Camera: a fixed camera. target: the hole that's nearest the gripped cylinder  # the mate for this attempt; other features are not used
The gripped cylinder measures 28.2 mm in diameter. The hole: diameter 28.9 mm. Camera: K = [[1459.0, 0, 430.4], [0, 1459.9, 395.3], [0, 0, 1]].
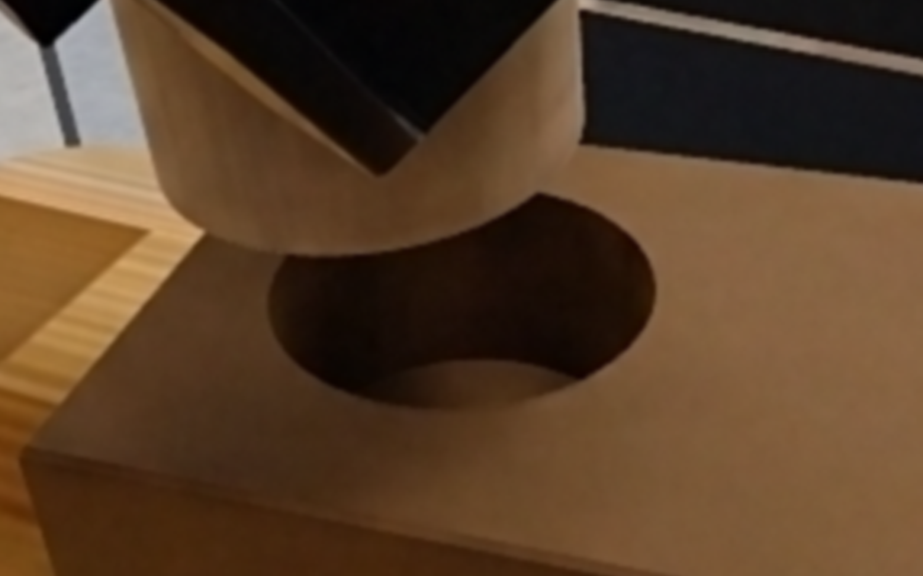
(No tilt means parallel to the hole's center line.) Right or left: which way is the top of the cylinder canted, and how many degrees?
Left, 3 degrees
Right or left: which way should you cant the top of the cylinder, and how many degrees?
Right, 3 degrees
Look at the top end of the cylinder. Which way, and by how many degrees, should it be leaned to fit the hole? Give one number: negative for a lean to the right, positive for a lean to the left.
-3°
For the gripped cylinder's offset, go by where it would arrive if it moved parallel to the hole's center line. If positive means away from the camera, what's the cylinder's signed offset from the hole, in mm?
-4.1 mm
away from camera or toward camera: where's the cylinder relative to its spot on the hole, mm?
toward camera, 4.1 mm
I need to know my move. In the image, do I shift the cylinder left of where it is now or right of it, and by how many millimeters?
Right of it, 5.5 mm
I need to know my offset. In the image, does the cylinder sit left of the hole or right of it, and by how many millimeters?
Left of it, 5.5 mm
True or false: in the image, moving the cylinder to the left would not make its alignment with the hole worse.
False
